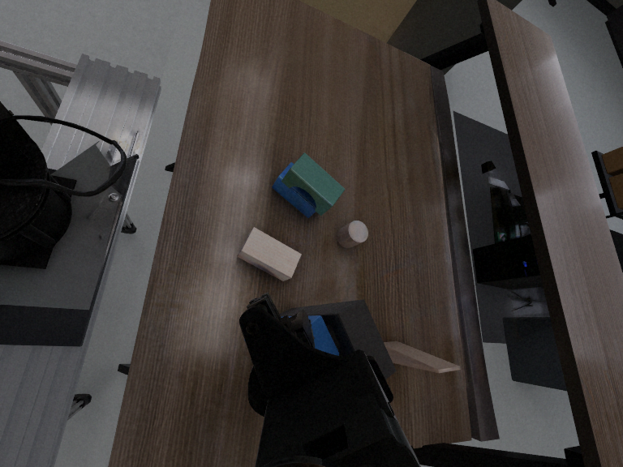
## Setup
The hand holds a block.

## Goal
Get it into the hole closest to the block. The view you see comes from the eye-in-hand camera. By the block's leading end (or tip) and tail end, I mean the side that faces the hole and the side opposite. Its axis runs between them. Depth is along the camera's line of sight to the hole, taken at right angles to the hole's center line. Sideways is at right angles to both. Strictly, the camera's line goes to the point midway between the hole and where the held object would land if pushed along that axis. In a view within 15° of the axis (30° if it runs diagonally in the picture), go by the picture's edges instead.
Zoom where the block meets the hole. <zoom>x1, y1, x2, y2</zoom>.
<zoom>260, 240, 430, 410</zoom>
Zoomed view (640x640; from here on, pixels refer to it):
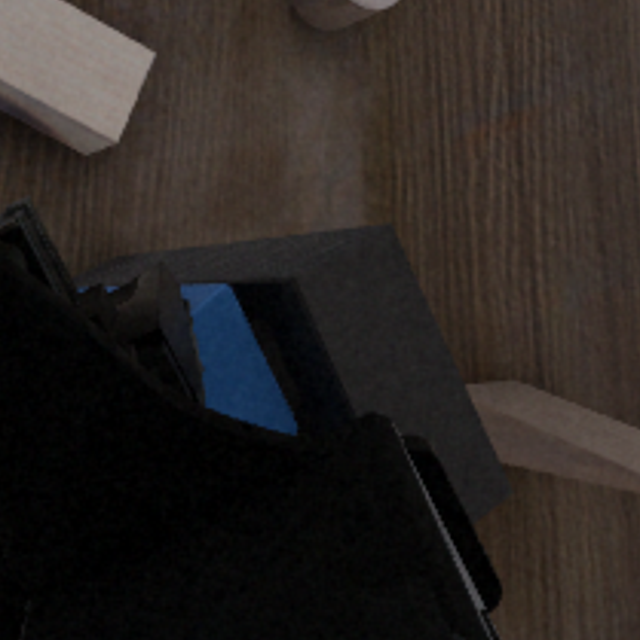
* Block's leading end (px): x=161, y=350
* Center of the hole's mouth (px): x=228, y=392
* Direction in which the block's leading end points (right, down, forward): [0.67, -0.36, 0.65]
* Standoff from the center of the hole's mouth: 11.9 mm
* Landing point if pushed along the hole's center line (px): x=212, y=322
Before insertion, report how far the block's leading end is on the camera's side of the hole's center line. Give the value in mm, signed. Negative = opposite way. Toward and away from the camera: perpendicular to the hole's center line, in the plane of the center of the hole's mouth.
10.4
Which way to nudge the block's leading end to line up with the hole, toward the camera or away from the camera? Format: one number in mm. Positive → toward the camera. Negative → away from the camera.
-10.4
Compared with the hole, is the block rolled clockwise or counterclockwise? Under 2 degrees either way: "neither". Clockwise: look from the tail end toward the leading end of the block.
Clockwise
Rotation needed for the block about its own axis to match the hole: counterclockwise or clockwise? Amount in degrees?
7 degrees counterclockwise
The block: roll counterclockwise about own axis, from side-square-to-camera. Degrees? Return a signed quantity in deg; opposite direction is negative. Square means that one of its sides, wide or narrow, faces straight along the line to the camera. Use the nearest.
-23
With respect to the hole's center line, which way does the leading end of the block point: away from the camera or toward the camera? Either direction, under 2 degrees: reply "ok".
Away
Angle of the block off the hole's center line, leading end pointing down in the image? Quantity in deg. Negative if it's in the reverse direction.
-10
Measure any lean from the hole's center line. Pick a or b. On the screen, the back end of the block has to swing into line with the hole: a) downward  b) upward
b
